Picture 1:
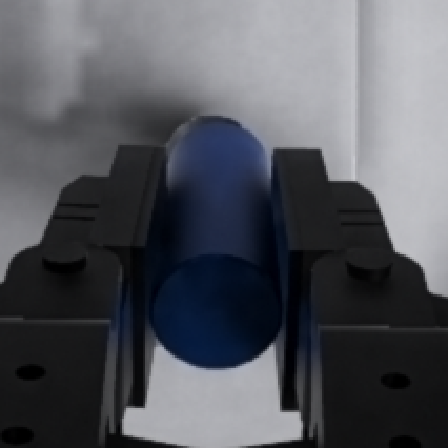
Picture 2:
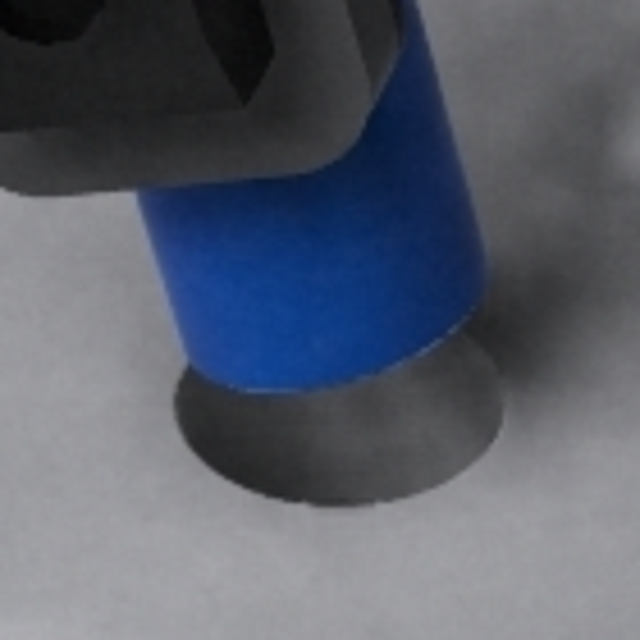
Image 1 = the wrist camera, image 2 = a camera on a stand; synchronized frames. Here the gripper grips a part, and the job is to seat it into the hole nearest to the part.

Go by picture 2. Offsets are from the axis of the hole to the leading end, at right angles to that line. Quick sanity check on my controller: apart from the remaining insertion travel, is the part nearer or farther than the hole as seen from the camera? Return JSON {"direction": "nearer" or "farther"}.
{"direction": "nearer"}
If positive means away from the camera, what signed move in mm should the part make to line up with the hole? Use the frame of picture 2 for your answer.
+0.7 mm
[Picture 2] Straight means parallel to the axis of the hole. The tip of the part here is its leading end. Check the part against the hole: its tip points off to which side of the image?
Right
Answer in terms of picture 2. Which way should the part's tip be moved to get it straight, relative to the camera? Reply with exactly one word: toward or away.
away
